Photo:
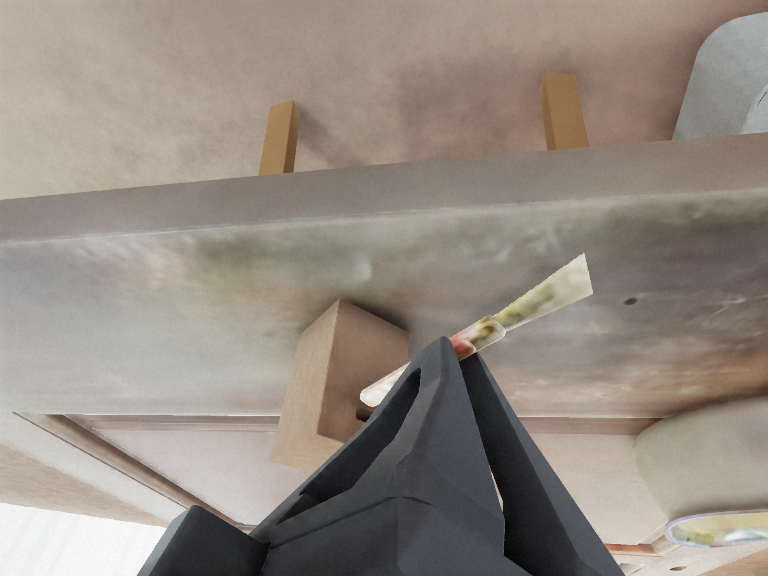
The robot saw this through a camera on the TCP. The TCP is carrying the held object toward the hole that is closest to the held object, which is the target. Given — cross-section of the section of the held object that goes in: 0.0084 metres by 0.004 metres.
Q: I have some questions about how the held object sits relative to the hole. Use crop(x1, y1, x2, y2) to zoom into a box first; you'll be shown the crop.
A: crop(300, 340, 410, 450)
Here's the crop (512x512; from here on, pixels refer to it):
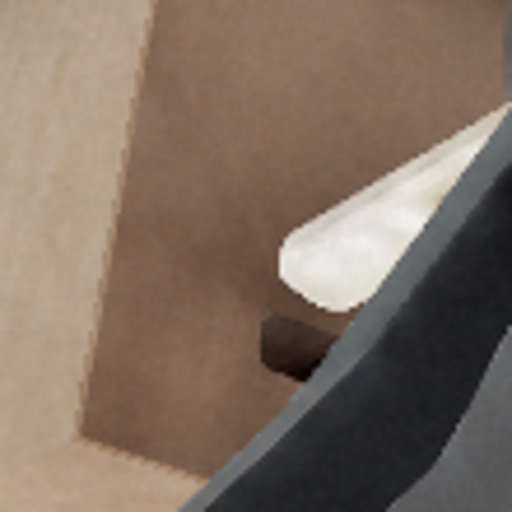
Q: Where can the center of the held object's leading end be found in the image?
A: [304, 279]
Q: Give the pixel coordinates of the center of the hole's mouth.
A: [304, 352]
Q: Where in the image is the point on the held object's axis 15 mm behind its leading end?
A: [399, 225]
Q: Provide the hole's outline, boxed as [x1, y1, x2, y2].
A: [259, 312, 349, 393]
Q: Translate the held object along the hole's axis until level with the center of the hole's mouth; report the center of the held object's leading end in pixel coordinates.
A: [255, 307]
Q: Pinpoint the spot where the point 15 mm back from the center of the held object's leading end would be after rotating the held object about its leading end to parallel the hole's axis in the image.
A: [402, 222]
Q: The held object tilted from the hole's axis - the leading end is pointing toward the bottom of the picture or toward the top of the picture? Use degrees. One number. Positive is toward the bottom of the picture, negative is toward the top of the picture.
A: -1
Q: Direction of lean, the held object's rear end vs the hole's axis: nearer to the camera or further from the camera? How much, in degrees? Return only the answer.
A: nearer, 2 degrees
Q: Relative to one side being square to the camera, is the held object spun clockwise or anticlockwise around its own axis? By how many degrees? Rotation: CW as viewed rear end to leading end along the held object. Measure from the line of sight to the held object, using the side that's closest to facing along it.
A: anticlockwise, 31 degrees
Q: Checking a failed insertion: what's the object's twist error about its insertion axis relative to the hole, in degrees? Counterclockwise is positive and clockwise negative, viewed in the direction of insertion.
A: -17°
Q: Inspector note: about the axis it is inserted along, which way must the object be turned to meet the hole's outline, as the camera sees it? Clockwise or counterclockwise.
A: counterclockwise
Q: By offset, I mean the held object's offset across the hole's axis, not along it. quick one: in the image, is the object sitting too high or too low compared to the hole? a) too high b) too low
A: a
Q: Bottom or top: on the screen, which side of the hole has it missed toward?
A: top
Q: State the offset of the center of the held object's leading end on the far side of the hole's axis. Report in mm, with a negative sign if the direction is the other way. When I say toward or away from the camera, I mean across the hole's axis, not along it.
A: -2.8
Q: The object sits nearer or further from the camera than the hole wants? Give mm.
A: Nearer, 2.8 mm.
